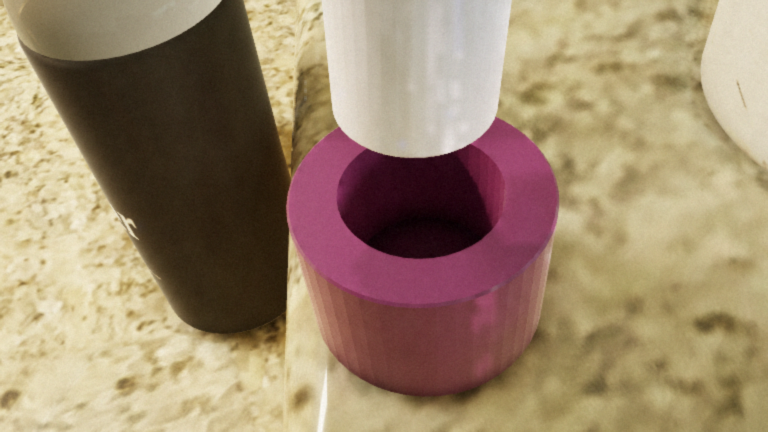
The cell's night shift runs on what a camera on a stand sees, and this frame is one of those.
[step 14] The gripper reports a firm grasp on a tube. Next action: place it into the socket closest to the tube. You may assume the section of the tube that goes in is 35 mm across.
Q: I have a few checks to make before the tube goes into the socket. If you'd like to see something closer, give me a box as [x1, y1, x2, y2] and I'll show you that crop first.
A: [230, 40, 570, 380]
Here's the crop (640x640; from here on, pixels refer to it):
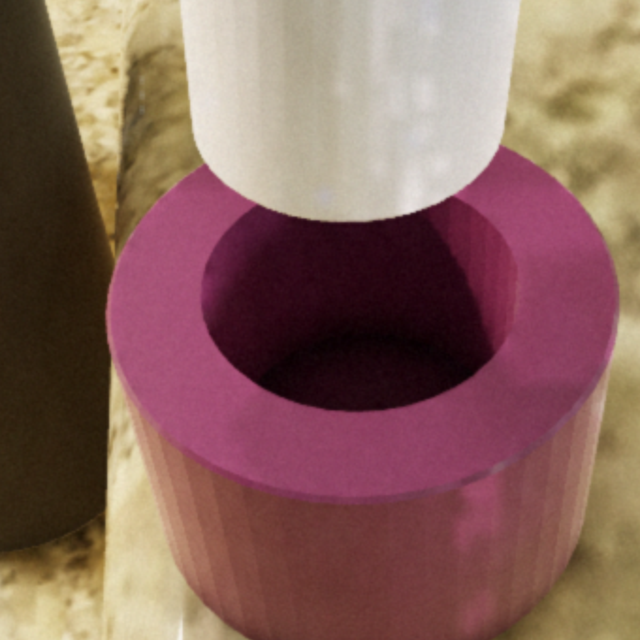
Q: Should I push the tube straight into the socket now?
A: No. Swing the tube's upper end 3 deg to the left and 3 deg nearer to the camera, pivoting on its lower end. Then slide it straight in.
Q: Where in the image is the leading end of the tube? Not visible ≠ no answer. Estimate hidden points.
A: x=347, y=125
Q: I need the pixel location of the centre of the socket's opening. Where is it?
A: x=358, y=283
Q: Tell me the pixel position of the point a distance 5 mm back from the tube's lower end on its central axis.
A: x=347, y=89
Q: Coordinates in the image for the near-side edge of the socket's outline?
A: x=366, y=412
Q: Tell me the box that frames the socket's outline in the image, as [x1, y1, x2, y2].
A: [201, 174, 520, 411]
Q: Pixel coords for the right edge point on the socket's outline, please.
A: x=519, y=273
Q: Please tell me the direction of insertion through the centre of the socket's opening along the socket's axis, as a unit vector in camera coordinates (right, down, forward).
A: [0.08, 0.64, 0.77]
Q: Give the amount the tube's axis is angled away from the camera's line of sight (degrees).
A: 51 deg
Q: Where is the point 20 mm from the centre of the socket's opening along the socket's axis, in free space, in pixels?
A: x=351, y=168
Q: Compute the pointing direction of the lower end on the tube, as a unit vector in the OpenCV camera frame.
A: [0.03, 0.67, 0.74]
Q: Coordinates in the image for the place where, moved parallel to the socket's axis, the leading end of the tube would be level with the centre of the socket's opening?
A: x=356, y=280
